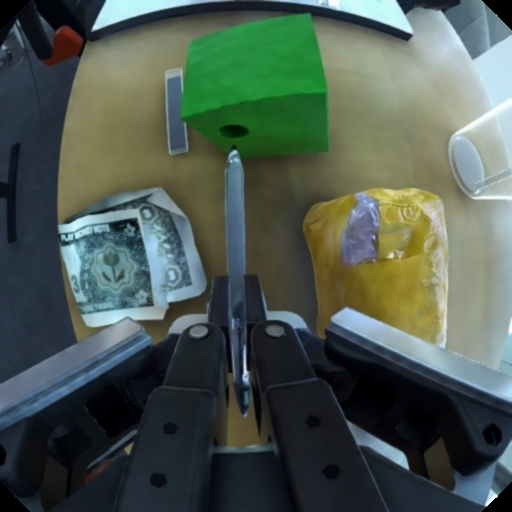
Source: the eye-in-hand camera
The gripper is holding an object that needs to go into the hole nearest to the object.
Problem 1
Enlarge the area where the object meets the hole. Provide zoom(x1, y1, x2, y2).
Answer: zoom(170, 100, 290, 220)
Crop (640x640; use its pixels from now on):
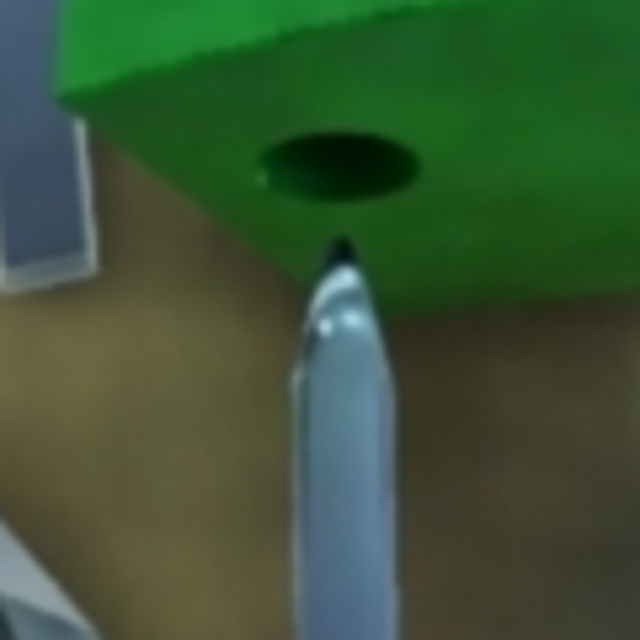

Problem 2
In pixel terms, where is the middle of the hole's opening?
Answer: (336, 169)

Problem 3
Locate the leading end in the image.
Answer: (341, 240)

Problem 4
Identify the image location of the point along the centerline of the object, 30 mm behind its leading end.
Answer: (348, 610)

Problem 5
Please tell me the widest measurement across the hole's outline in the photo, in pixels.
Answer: 169 px

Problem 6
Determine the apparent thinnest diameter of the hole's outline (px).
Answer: 70 px

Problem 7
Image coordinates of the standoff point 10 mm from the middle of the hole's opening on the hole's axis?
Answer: (337, 278)

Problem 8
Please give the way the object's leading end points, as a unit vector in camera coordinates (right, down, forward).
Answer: [-0.02, -0.98, -0.19]

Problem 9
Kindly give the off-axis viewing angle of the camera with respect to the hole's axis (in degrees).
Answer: 64.0°

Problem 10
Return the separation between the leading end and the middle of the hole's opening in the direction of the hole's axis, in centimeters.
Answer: 0.7 cm

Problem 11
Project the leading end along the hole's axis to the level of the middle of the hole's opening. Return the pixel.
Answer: (341, 160)

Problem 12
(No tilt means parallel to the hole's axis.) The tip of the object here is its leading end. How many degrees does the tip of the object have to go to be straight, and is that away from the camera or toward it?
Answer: 6.7°, away from the camera

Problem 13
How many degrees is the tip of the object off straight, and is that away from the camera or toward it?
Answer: 6.7°, toward the camera

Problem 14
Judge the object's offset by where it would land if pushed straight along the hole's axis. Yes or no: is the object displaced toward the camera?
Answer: Yes

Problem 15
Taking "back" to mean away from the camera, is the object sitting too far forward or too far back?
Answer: too far forward

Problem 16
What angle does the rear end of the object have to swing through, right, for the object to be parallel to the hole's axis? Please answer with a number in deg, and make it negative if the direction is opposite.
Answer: -0.5
